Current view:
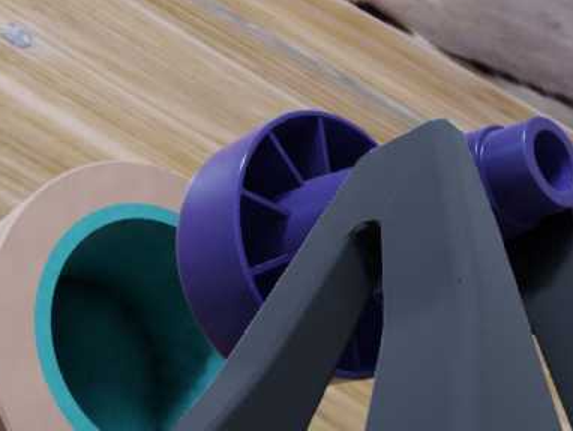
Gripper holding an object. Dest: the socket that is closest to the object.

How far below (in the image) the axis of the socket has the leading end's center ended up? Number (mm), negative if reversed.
-1
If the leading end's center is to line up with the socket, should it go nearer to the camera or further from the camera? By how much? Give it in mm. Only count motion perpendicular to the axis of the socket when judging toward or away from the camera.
0 mm
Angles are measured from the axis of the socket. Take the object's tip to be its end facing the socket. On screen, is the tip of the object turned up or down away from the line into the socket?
up
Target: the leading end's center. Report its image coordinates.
(267, 262)
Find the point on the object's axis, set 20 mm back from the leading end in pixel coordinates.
(364, 228)
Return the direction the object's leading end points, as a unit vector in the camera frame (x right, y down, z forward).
[-0.62, 0.41, 0.67]
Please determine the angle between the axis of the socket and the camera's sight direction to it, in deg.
36
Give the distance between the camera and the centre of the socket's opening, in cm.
17.2 cm
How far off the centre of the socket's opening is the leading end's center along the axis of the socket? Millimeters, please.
32 mm
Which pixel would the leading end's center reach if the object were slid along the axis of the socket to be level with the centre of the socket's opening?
(153, 328)
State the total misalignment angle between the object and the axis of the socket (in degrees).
7
